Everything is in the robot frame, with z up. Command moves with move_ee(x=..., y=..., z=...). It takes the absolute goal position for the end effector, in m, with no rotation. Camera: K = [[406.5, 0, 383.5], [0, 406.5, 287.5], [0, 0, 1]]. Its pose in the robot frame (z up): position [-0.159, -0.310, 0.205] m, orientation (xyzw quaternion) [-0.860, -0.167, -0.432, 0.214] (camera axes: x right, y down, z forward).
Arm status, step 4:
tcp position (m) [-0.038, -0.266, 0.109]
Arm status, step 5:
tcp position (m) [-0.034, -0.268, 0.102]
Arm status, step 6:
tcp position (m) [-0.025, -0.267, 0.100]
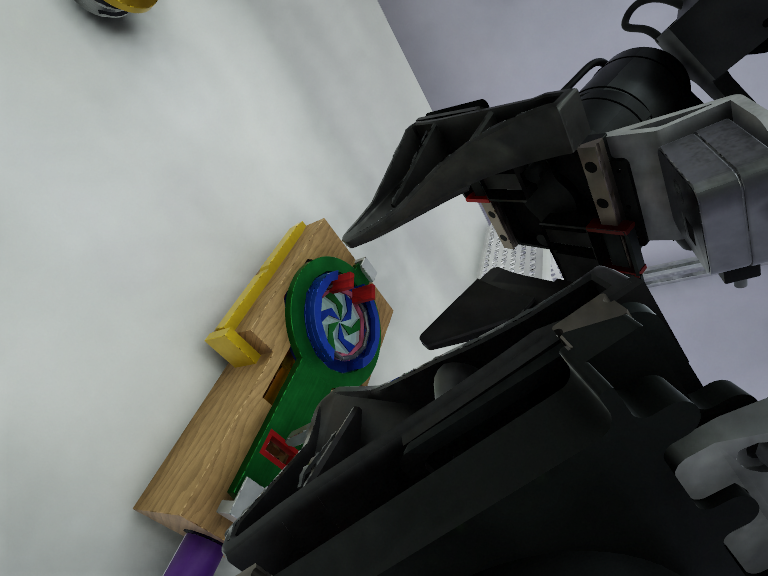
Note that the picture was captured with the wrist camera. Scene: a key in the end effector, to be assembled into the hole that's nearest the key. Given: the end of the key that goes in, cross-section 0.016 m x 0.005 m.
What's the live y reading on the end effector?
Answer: -0.267
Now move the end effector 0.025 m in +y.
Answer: move_ee(x=-0.025, y=-0.242, z=0.100)
